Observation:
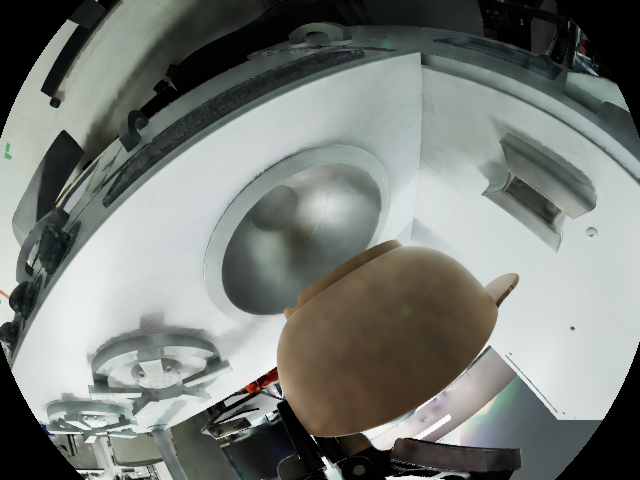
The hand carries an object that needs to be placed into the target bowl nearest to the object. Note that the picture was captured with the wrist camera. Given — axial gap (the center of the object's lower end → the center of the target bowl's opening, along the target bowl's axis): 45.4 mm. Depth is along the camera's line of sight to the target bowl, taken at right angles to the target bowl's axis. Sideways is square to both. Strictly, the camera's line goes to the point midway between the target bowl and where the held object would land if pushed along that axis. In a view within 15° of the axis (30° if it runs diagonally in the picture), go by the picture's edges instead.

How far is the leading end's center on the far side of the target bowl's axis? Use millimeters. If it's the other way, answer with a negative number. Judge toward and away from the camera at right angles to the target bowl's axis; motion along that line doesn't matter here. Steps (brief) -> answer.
Leading end at [343, 280], target bowl at [313, 253]
Gap along the axis ≈ 45.4 mm
Pushed straight in, it lands at [300, 233]
Its miss has a component of 22.8 px toward the camera
Scale that way ≈ 0.84 px/mm
Offset = 22.8 / 0.84 = 27.1 mm
Final answer: -27.1
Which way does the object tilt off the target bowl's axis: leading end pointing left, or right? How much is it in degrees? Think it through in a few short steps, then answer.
Leading end at [343, 280]
50 mm back along its center line: [391, 355]
If it were straight, that would be at [405, 348]
The difference has a component of 15.9 px left
At about 1.97 px/mm, that's 15.9 / 1.97 = 8.1 mm
Its back end leans asin(8.1 / 50) = 9° that way, so its leading end points right
Final answer: Right, 9°
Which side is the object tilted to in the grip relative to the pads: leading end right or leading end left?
Left
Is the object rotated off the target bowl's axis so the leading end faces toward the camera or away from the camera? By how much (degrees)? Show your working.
If it were straight, the object would be seen about 66° from end-on
It's seen about 80° from end-on
Its back end leans 80 - 66 = 14° away from the camera, so its leading end points toward the camera
Final answer: Toward, 14°
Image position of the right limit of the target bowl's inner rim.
[380, 193]
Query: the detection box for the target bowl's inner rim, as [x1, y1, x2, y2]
[222, 164, 380, 314]
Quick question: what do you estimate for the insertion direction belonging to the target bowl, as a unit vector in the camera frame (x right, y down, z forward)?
[-0.56, -0.59, 0.58]
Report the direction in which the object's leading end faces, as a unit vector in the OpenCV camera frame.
[-0.50, -0.79, 0.36]
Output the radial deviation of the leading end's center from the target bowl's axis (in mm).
27.4 mm
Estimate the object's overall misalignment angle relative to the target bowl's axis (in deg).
17°
